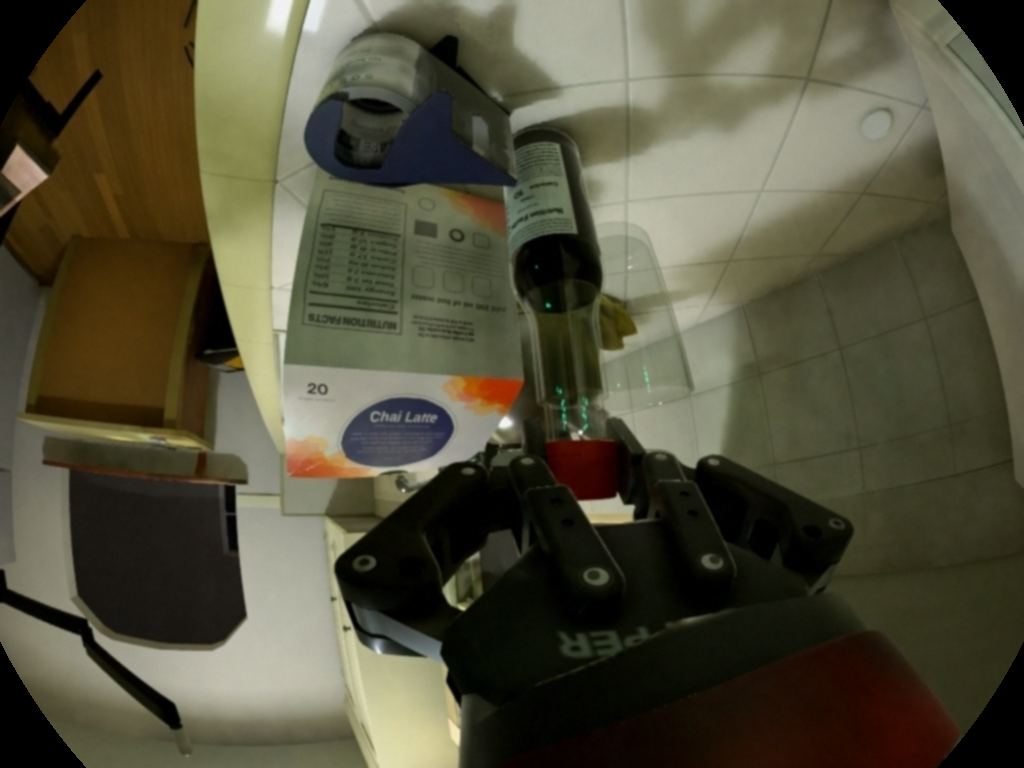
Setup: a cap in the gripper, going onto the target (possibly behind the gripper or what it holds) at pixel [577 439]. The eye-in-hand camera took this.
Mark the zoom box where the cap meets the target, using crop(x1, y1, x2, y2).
crop(510, 380, 640, 510)
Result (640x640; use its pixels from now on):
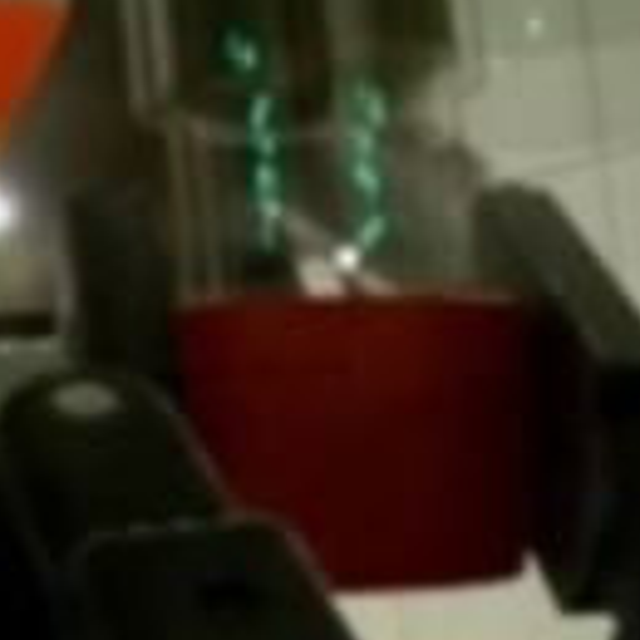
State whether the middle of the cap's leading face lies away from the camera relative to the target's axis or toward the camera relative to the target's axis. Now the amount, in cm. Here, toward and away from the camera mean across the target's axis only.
Hard to tell from this view: probably between 1.90 cm toward and 0.00 cm. I'd look again from closer, or from another side.
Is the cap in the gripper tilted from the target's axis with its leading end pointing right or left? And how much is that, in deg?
right, 4°
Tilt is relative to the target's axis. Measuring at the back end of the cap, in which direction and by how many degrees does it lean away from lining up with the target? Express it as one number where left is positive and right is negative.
+4°
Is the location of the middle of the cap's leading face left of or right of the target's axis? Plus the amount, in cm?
left, 0.01 cm
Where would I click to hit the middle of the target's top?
x=330, y=291
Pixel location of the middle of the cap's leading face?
x=331, y=311
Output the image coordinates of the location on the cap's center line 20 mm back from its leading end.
x=336, y=554
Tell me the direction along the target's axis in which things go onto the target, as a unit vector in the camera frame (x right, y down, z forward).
[-0.07, -0.97, 0.24]
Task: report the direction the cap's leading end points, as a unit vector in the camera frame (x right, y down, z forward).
[0.00, -0.97, 0.23]
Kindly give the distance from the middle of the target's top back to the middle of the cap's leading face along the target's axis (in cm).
0.26 cm
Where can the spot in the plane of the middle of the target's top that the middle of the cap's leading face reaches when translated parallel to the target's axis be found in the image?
x=328, y=280
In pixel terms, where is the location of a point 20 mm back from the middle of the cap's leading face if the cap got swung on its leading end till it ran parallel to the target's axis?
x=352, y=553
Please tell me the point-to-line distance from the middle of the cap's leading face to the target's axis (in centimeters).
1.00 cm
